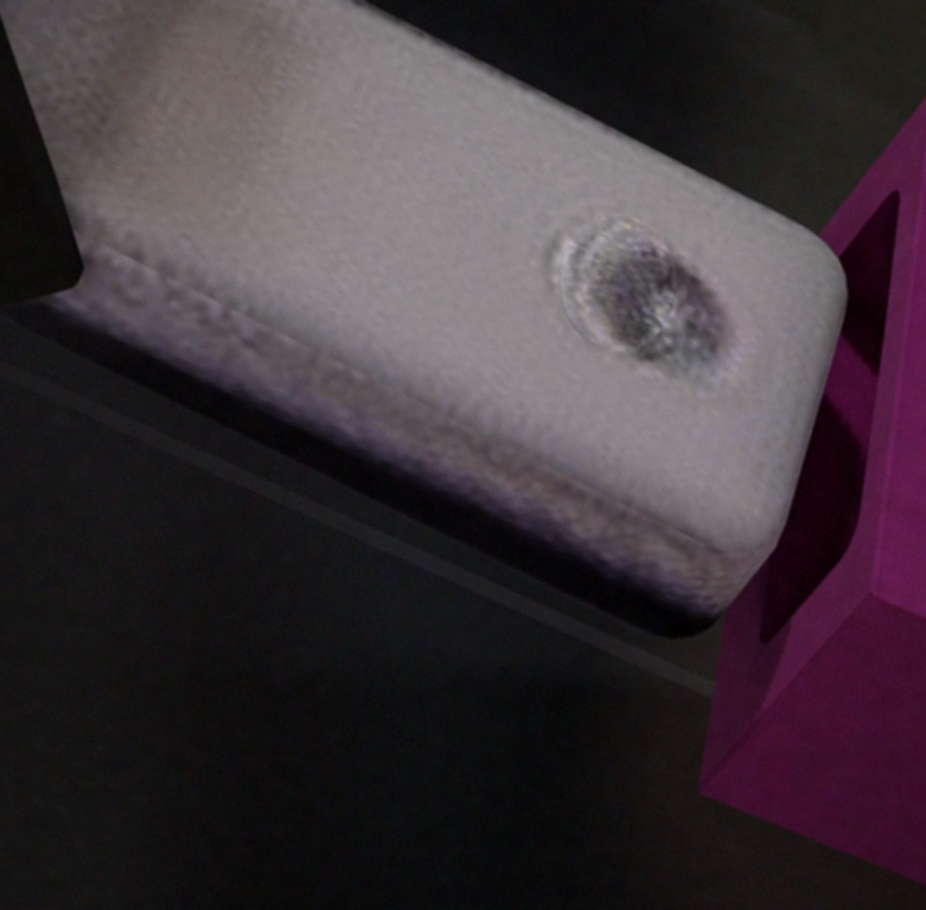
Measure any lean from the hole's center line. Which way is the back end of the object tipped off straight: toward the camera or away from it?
The back end is tipped away from the camera.

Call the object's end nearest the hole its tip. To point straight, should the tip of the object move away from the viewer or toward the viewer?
away

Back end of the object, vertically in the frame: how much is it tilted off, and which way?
3.4°, up

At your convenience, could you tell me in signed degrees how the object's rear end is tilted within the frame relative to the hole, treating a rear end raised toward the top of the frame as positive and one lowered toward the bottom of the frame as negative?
+3.4°

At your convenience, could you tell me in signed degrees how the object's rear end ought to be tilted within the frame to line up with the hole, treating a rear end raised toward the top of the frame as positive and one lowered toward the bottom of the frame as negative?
-3.4°

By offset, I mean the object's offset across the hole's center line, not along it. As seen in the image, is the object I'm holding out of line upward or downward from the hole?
downward
